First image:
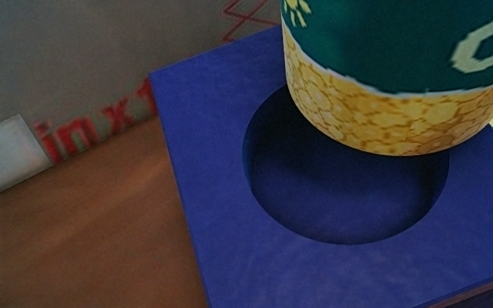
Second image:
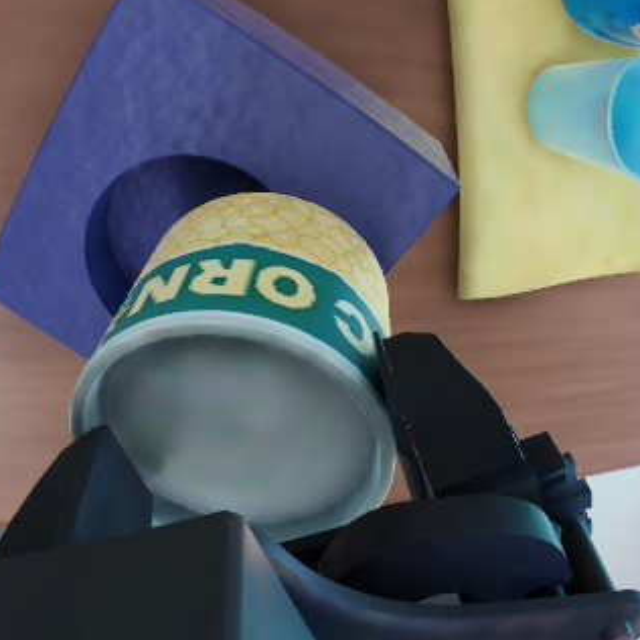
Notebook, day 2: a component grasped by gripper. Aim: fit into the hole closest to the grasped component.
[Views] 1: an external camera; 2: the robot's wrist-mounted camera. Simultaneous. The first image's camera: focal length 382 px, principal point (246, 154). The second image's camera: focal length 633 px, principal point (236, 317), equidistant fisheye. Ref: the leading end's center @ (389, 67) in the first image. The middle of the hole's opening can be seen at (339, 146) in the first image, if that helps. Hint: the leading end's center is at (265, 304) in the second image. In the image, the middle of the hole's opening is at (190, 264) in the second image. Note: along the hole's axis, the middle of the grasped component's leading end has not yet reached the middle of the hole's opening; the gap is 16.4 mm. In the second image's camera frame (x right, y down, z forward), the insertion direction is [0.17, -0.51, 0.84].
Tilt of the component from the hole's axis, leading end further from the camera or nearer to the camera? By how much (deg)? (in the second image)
2 degrees nearer
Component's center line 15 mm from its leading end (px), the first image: (398, 31)
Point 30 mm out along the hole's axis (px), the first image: (344, 89)
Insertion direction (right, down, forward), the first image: [0.17, 0.49, 0.85]
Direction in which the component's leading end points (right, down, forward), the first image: [0.15, 0.48, 0.87]
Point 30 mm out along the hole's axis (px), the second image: (163, 317)
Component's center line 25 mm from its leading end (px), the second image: (252, 360)
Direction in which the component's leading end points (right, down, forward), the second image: [0.16, -0.54, 0.83]
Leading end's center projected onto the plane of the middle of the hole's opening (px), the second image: (272, 276)
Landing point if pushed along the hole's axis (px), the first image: (382, 99)
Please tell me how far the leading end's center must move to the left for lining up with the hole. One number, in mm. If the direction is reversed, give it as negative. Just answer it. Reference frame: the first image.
11.4
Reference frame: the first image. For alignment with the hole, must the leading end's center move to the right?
No
